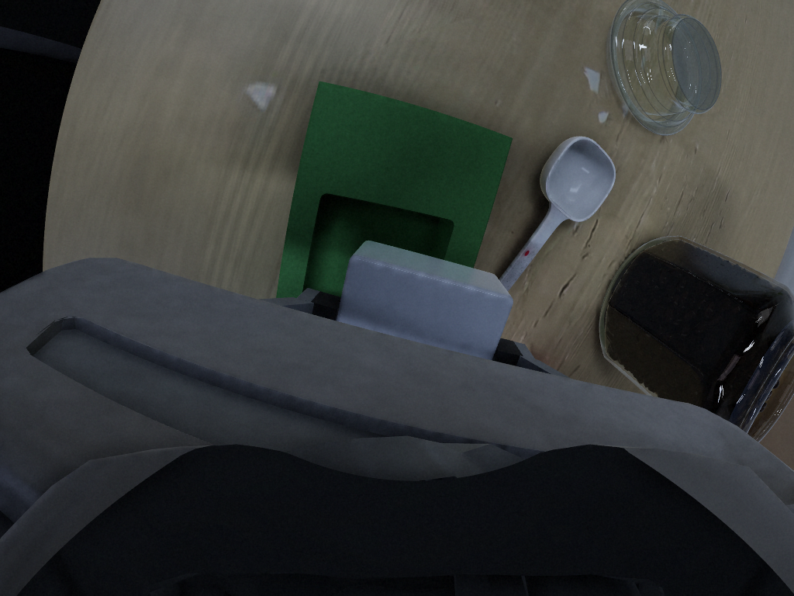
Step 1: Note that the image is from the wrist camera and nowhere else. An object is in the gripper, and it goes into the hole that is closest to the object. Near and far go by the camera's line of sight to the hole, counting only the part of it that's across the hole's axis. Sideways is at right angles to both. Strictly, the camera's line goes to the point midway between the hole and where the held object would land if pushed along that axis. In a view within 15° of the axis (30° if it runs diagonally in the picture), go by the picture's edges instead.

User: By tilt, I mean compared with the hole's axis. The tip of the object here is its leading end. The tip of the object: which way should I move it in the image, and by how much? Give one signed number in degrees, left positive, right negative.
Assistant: 12.1°
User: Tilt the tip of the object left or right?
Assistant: Left
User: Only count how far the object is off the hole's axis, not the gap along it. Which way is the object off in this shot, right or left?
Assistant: It's off to the right.
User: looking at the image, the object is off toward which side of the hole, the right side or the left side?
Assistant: the right side
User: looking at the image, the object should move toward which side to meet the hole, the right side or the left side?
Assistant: the left side
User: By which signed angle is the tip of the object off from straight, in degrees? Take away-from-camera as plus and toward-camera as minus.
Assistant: +13.0°
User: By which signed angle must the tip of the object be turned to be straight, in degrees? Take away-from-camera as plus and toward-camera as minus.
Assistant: -13.0°
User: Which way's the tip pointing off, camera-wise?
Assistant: Away from the camera.
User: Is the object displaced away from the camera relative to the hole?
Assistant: Yes
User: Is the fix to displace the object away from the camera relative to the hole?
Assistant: No
